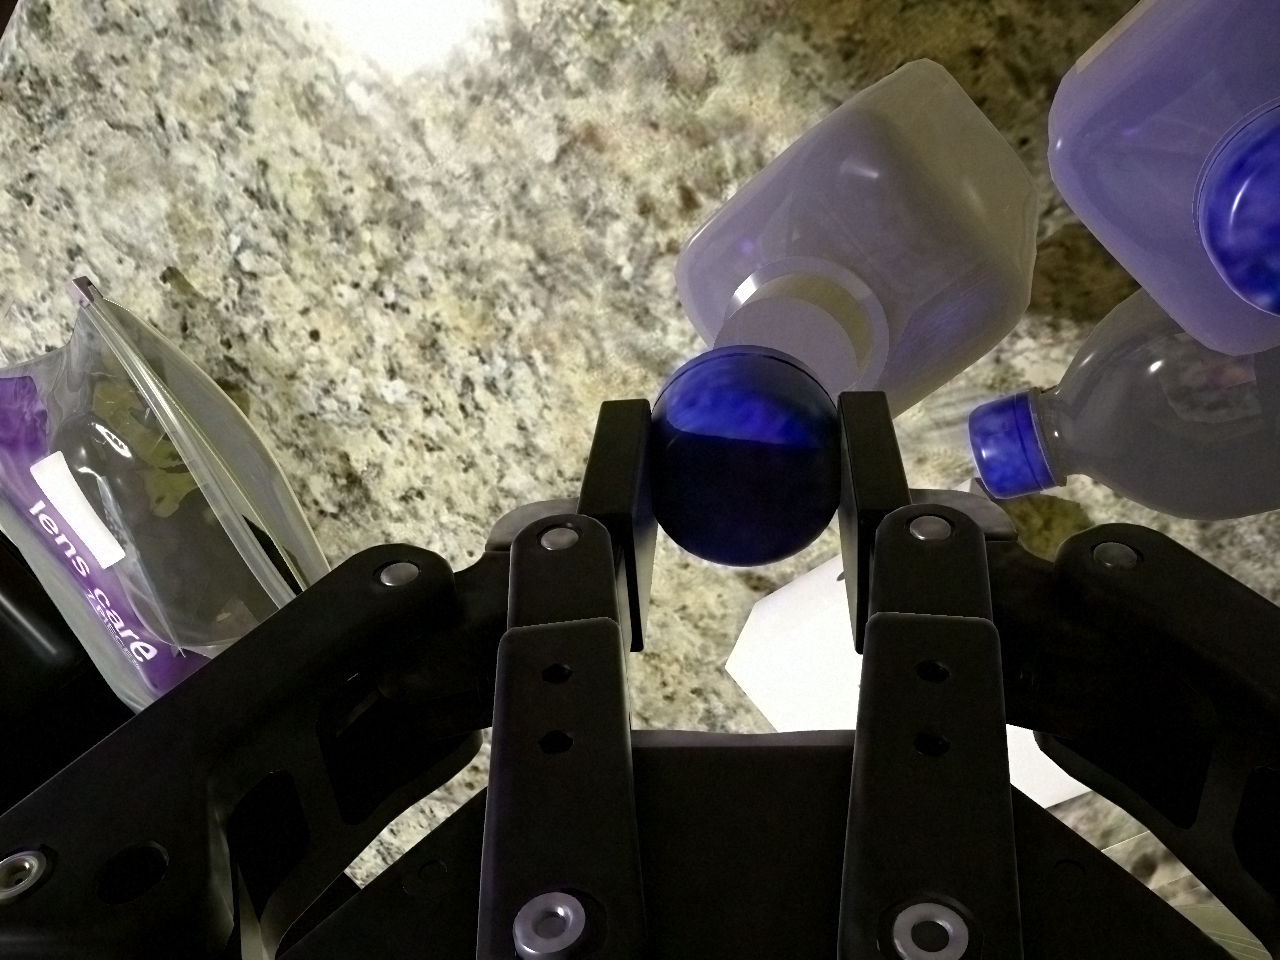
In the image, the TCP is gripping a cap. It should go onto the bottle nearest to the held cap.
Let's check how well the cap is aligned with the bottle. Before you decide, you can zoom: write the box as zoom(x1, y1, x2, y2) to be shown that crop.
zoom(560, 180, 940, 560)
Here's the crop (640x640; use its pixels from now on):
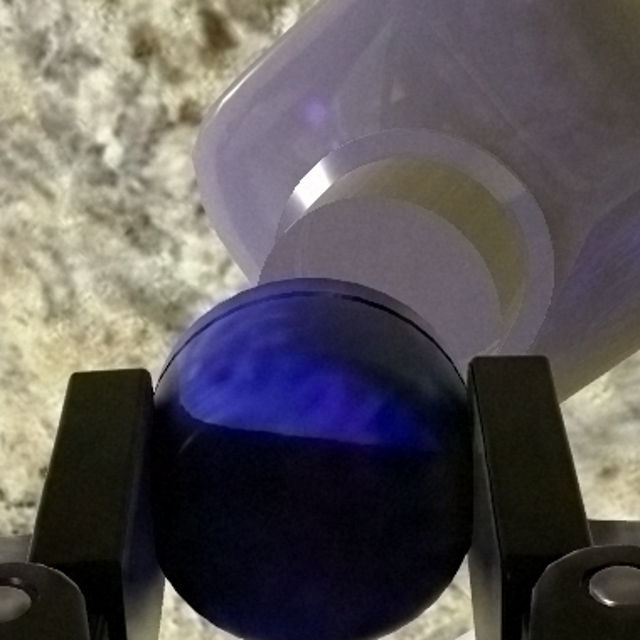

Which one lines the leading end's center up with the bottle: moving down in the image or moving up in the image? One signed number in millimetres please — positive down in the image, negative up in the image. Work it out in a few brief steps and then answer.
Leading end at [309, 423], bottle at [375, 318]
Gap along the axis ≈ 19.0 mm
Pushed straight on, it lands at [355, 355]
Its miss has a component of 39.7 px down in the image
Scale that way ≈ 9.0 px/mm
Offset = 39.7 / 9.0 = 4.4 mm
=> -4.4

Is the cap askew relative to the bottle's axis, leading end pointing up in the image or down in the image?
Up

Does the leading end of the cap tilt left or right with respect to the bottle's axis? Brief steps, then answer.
Leading end at [309, 423]
10 mm back along its center line: [308, 475]
If it were straight, that would be at [282, 464]
The difference has a component of 26.5 px right
At about 10.69 px/mm, that's 26.5 / 10.69 = 2.5 mm
Its rear end leans asin(2.5 / 10) = 14° that way, so its leading end points left
=> Left
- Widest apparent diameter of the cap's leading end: 320 px
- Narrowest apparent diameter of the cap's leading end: 280 px
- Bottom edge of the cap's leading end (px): [303, 558]
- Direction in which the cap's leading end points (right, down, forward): [0.09, -0.51, 0.86]
